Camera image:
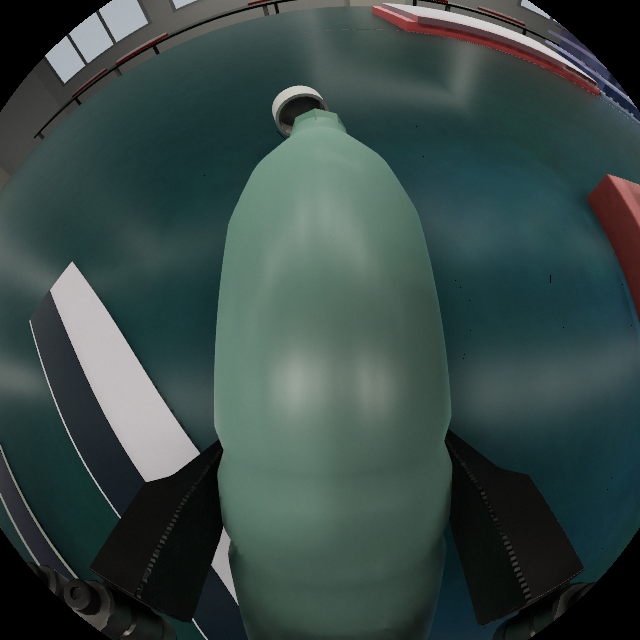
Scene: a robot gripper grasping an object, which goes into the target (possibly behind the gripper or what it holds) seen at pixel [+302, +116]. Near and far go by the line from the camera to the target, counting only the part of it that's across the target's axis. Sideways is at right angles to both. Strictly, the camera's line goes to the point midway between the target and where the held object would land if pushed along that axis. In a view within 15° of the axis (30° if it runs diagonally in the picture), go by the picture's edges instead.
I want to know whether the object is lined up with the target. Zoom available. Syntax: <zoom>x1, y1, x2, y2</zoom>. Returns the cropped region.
<zoom>190, 20, 480, 310</zoom>
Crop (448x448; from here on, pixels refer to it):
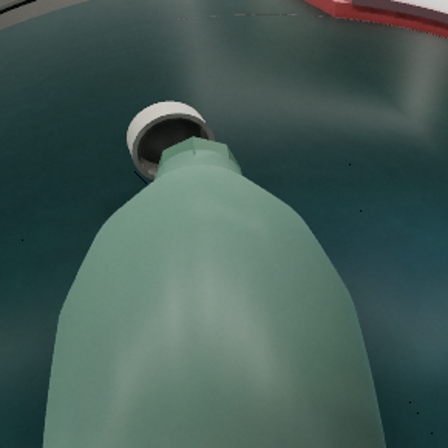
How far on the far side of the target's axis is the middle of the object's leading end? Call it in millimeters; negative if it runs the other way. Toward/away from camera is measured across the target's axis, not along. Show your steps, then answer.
Leading end at (197, 171), target at (174, 149)
Gap along the axis ≈ 31.6 mm
Pushed straight in, it lands at (174, 132)
Its miss has a component of 15.1 px closer to the camera
Scale that way ≈ 2.31 px/mm
Offset = 15.1 / 2.31 = 6.5 mm
=> -6.5
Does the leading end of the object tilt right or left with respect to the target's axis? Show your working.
Leading end at (197, 171)
50 mm back along its center line: (205, 292)
If it were straight, that would be at (255, 280)
The difference has a component of 50.6 px left
At about 4.52 px/mm, that's 50.6 / 4.52 = 11.2 mm
Its tail end leans asin(11.2 / 50) = 13° that way, so its leading end points right
=> right
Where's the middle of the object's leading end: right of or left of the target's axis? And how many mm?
right, 3.2 mm
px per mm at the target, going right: 2.8
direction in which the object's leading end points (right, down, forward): [-0.04, -0.96, 0.28]
